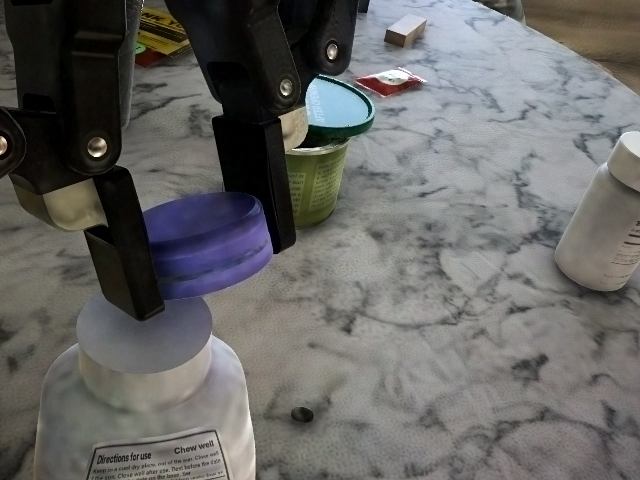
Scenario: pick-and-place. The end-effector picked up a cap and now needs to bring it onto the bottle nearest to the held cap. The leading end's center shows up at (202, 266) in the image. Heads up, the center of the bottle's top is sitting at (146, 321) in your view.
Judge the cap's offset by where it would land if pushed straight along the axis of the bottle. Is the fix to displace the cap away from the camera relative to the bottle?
No

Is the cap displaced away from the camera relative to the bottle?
Yes

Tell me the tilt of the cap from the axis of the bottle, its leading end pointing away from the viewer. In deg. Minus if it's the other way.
-21

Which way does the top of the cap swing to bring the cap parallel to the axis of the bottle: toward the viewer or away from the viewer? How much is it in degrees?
Toward, 21 deg

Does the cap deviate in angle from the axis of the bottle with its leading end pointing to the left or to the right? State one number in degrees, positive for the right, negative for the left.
+16

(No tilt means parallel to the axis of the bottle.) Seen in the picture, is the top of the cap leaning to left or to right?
left
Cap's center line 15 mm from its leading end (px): (188, 215)
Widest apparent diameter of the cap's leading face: 148 px
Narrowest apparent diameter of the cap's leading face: 53 px
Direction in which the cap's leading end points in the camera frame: [0.17, 0.91, 0.37]
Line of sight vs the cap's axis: 69 deg
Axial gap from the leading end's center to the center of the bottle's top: 0.0116 m
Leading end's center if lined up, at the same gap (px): (145, 290)
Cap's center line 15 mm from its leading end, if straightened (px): (204, 223)
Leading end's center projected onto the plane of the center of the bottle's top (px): (200, 296)
